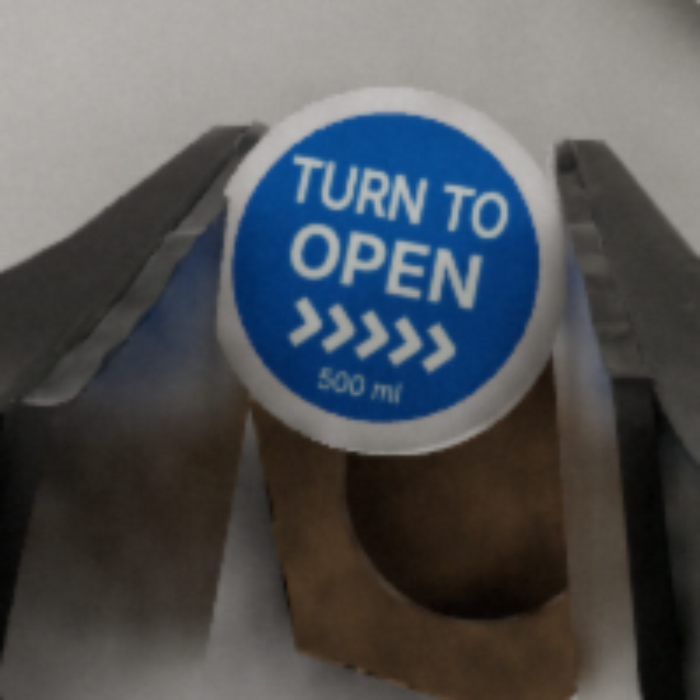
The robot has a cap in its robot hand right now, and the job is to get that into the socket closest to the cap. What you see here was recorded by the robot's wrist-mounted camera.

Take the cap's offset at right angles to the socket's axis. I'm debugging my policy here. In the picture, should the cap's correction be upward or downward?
Downward

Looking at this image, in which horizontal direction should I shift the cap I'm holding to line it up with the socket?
To the right.

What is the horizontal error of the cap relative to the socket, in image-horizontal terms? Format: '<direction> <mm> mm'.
left 6.6 mm

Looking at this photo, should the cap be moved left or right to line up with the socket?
It should be moved right.

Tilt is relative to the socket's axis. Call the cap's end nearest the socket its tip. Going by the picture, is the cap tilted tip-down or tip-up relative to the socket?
tip-up

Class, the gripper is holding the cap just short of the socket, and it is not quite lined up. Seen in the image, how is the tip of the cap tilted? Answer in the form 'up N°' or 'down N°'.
up 3.2°

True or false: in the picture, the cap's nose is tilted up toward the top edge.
True
